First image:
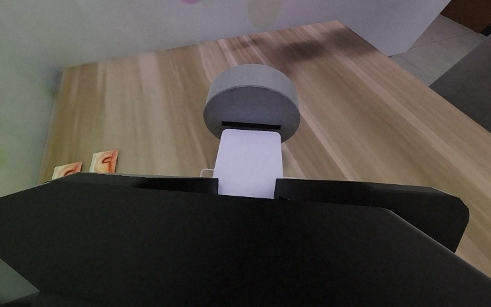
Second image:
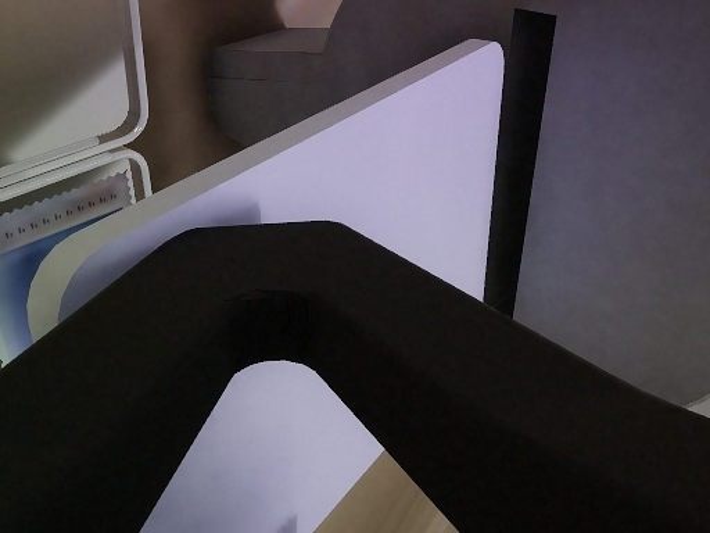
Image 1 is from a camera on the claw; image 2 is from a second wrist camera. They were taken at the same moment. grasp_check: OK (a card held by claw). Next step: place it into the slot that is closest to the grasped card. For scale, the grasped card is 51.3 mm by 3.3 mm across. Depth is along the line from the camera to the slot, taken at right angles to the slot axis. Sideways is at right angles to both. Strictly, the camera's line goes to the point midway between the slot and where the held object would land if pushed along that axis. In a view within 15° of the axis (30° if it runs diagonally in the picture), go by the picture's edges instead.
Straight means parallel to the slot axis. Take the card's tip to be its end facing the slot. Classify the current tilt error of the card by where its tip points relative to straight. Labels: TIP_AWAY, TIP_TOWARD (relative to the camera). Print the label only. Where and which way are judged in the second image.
TIP_AWAY
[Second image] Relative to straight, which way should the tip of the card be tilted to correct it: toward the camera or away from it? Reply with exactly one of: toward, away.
toward
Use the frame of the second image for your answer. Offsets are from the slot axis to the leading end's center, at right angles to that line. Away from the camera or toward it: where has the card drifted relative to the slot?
Away from it
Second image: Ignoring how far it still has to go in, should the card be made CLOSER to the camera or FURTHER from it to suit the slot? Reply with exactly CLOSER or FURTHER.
CLOSER
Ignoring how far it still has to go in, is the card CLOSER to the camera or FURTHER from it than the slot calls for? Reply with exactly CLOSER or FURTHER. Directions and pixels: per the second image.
FURTHER
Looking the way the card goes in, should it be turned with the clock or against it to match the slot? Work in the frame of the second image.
With it
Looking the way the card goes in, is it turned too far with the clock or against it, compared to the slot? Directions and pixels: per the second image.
Against it
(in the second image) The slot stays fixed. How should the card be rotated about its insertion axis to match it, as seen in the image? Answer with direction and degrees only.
clockwise 2 degrees
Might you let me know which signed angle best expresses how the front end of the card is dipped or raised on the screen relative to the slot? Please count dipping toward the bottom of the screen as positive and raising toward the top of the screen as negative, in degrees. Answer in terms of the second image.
-5°
